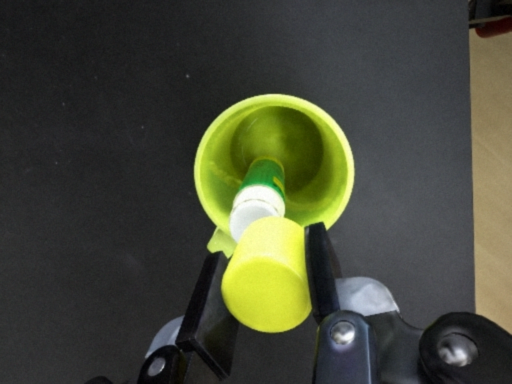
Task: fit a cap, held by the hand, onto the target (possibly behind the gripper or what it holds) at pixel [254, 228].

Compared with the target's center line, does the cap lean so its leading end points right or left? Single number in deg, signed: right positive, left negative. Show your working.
Leading end at (275, 250)
20 mm back along its center line: (269, 279)
If it were straight, that would be at (274, 279)
The difference has a component of 4.6 px left
At about 2.88 px/mm, that's 4.6 / 2.88 = 1.6 mm
Its tail end leans asin(1.6 / 20) = 5° that way, so its leading end points right
=> +5
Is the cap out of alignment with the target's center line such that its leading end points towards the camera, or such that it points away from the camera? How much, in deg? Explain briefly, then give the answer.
If it were straight, the cap would be seen about 30° from end-on
It's seen about 30° from end-on
Its tail end leans 30 - 30 = 0°
=> 0°
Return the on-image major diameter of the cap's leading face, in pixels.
74 px
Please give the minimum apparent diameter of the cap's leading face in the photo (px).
64 px
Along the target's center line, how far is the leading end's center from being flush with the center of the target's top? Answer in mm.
19.3 mm
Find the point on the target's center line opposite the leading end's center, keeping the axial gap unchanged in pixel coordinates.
(249, 248)
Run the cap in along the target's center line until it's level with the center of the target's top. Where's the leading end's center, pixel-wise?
(276, 229)
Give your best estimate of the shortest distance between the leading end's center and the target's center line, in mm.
10.8 mm
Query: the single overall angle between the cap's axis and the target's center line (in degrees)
5°
